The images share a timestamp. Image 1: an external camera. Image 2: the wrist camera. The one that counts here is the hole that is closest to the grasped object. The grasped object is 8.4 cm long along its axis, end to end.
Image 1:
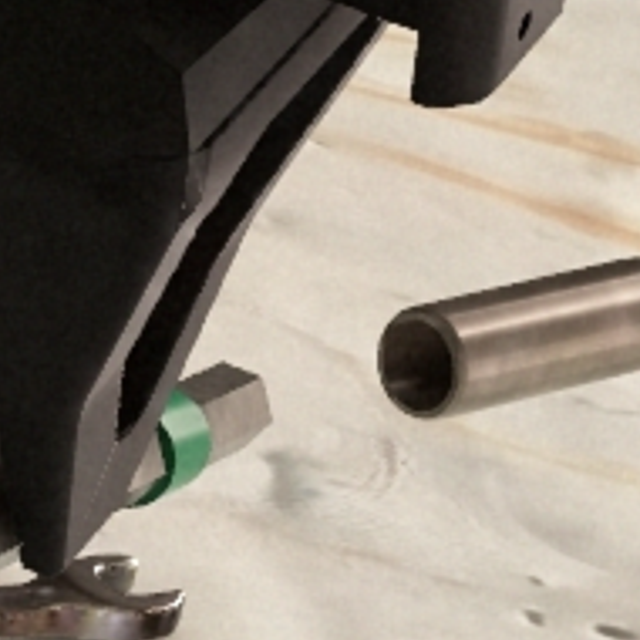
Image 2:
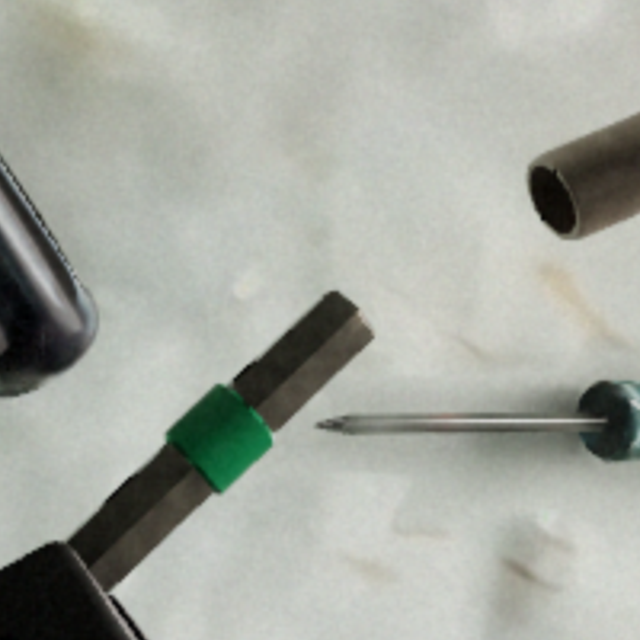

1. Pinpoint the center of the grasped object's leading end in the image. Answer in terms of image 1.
[235, 403]
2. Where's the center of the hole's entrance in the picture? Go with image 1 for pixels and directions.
[417, 365]
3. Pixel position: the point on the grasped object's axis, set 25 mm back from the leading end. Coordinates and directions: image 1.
[138, 450]
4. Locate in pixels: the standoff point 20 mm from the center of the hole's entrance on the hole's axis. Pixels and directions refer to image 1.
[291, 396]
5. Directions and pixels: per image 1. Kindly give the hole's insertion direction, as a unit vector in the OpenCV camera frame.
[0.66, -0.17, 0.73]
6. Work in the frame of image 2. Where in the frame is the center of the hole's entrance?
[552, 200]
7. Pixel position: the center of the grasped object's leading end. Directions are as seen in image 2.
[352, 311]
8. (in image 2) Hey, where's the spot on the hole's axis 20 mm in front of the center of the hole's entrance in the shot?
[419, 257]
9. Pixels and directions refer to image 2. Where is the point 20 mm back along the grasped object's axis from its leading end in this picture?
[239, 419]
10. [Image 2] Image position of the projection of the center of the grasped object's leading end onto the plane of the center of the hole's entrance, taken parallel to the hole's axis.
[565, 219]
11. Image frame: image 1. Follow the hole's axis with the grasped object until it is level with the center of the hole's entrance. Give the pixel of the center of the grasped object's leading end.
[437, 355]
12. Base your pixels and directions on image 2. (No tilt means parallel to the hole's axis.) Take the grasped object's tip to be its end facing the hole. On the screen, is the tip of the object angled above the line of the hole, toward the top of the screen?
Yes
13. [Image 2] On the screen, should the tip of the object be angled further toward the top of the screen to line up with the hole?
No
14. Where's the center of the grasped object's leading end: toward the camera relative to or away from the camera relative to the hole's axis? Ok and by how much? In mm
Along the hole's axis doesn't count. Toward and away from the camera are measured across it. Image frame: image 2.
0.8 mm toward
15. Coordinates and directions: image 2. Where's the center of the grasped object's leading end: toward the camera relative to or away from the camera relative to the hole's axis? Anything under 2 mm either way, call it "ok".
ok
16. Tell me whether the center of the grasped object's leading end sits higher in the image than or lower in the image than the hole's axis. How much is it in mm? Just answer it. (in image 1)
0.6 mm higher
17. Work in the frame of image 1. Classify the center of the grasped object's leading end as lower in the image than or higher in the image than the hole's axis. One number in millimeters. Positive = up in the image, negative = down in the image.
0.6
